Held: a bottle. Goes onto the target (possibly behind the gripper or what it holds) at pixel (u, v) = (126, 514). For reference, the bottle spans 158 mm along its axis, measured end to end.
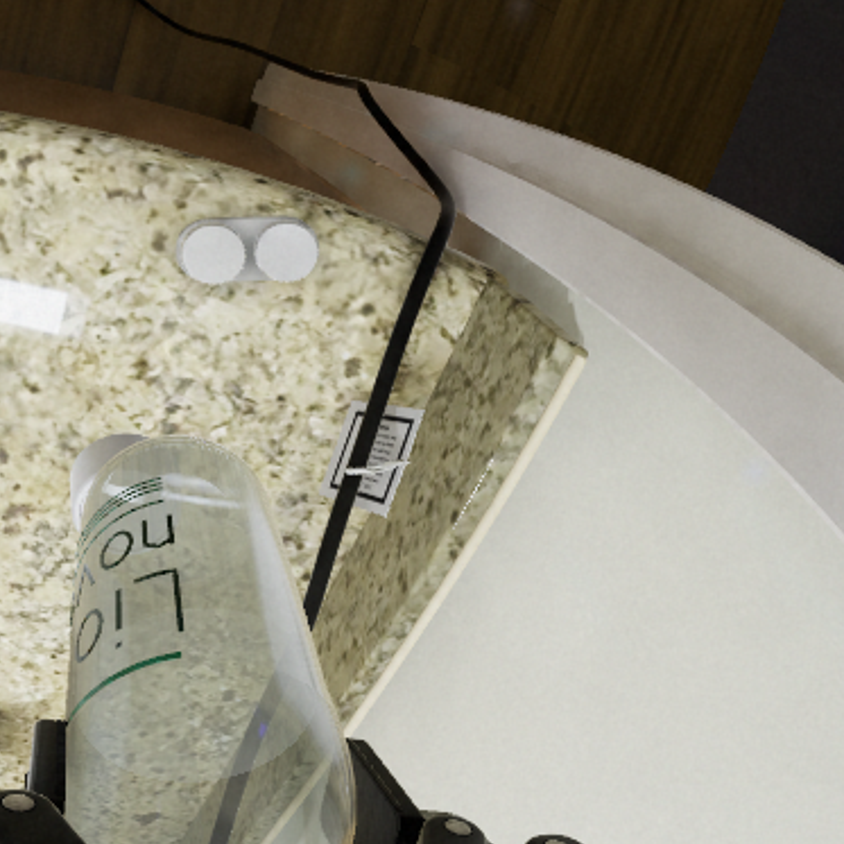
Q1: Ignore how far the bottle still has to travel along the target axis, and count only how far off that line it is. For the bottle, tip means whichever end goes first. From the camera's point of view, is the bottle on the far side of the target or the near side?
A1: The near side

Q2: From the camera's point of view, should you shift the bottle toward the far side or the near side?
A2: The far side

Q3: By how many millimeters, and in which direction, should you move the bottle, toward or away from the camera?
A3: 3 mm away from the camera

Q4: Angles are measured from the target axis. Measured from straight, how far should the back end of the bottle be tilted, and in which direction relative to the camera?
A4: 1.6°, away from the camera

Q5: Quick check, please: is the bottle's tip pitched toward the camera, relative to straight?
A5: No

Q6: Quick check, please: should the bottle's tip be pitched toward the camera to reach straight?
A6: Yes

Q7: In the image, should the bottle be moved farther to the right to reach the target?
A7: No

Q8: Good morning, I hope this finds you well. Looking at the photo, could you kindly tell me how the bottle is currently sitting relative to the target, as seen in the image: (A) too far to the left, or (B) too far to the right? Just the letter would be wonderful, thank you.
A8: B

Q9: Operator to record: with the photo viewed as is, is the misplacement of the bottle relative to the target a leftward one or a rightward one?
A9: Rightward
